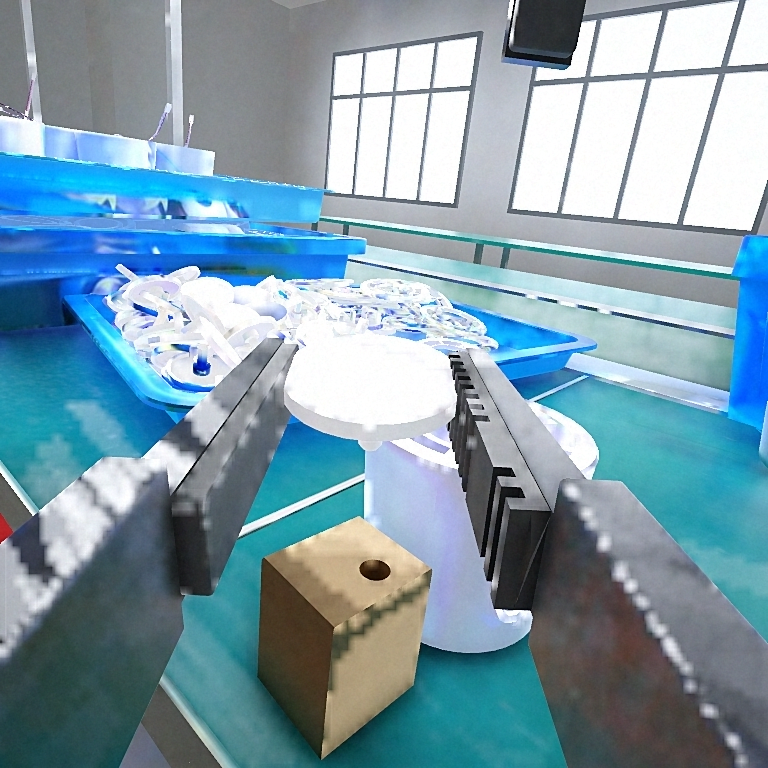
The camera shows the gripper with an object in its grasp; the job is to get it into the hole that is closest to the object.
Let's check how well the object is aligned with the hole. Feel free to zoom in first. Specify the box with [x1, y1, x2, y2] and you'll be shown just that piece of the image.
[160, 340, 500, 680]
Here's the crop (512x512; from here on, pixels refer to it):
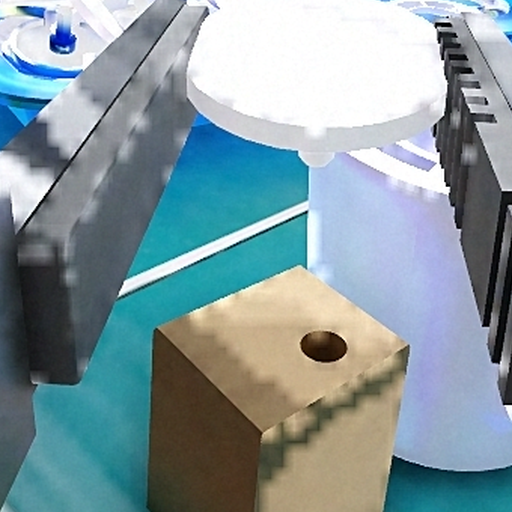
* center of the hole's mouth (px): [323, 346]
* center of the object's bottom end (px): [316, 159]
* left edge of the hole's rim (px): [300, 343]
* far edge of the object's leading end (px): [317, 149]
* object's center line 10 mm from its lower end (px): [319, 93]
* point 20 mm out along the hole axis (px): [339, 218]
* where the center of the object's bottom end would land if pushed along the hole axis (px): [297, 335]
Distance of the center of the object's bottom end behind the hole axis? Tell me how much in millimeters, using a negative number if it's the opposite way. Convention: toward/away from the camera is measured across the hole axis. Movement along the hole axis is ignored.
1
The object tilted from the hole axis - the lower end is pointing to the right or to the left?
right
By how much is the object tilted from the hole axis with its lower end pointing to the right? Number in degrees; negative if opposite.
3
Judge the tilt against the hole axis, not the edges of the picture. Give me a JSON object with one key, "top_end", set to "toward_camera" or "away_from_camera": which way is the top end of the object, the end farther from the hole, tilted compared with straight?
{"top_end": "toward_camera"}
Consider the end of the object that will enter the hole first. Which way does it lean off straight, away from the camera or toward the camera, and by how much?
Away from the camera, 11°
